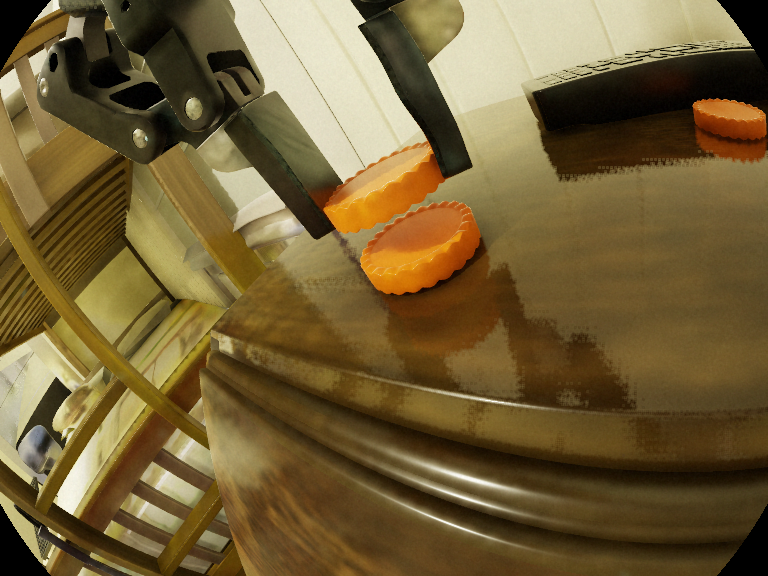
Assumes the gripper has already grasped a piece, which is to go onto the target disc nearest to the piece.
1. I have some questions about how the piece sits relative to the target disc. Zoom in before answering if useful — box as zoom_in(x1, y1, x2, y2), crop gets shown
zoom_in(350, 110, 550, 310)
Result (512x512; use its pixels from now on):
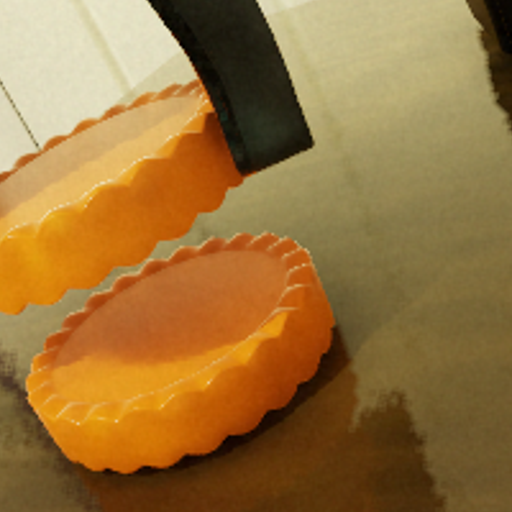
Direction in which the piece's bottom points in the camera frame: [0.49, 0.71, 0.51]
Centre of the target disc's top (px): [161, 314]
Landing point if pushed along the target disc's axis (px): [156, 309]
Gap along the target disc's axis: 11.1 mm
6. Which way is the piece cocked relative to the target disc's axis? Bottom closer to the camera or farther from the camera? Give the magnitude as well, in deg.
1° farther
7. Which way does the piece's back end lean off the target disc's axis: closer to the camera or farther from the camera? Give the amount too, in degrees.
1° closer
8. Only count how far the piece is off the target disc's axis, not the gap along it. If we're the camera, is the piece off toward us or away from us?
away from us
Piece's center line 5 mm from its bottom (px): [80, 174]
